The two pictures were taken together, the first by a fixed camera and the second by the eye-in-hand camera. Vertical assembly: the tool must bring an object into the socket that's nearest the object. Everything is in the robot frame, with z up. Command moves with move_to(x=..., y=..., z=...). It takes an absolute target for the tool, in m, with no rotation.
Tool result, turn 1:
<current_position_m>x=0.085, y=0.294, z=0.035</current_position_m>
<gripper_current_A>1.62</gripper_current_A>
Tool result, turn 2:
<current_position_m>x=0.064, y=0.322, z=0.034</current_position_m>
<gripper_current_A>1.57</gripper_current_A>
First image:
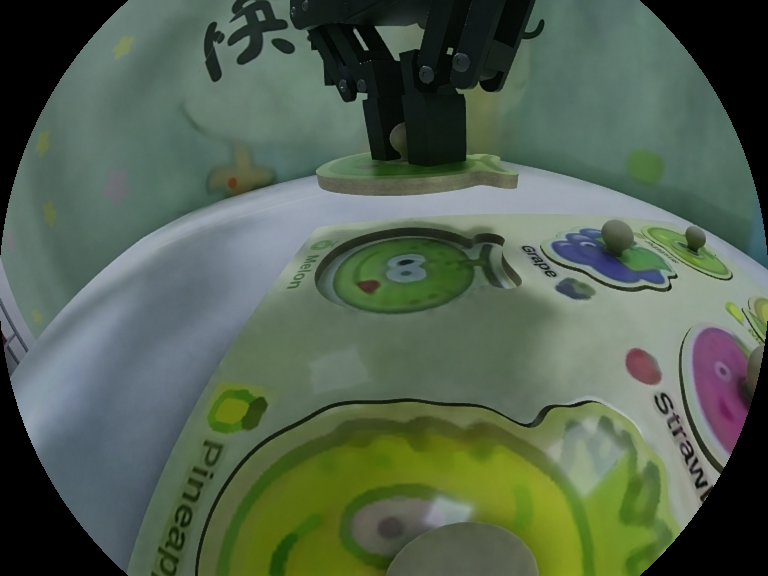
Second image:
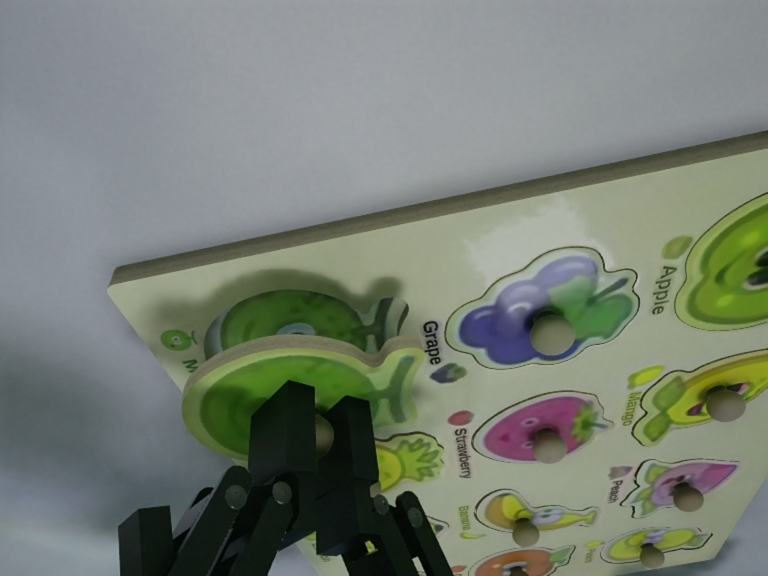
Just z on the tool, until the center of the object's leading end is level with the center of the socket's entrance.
move_to(x=0.064, y=0.322, z=0.010)
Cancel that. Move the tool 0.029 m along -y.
move_to(x=0.064, y=0.293, z=0.034)
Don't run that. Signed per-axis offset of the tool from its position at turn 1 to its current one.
x=-0.021, y=0.028, z=-0.001
